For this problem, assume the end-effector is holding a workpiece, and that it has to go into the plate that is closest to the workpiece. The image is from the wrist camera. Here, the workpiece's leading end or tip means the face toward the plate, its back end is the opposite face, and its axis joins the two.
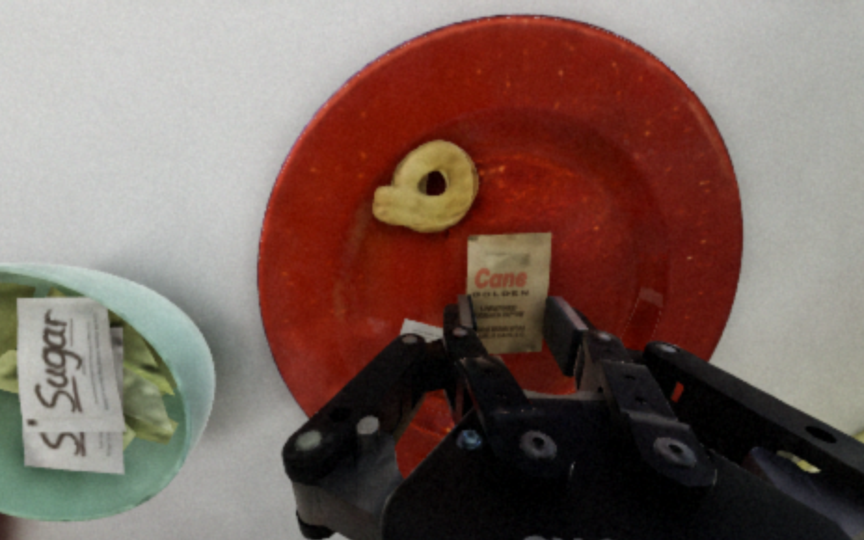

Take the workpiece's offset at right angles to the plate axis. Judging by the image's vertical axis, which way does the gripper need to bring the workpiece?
Down
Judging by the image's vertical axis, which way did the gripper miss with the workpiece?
Up
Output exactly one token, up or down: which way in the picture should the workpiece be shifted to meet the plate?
down
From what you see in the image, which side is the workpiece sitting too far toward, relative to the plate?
The left
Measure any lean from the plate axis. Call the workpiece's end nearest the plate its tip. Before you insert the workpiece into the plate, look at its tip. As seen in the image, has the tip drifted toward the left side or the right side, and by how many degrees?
The right side, 8 degrees
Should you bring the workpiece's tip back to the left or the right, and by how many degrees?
The left, 8°
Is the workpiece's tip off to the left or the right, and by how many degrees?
The right, 8°
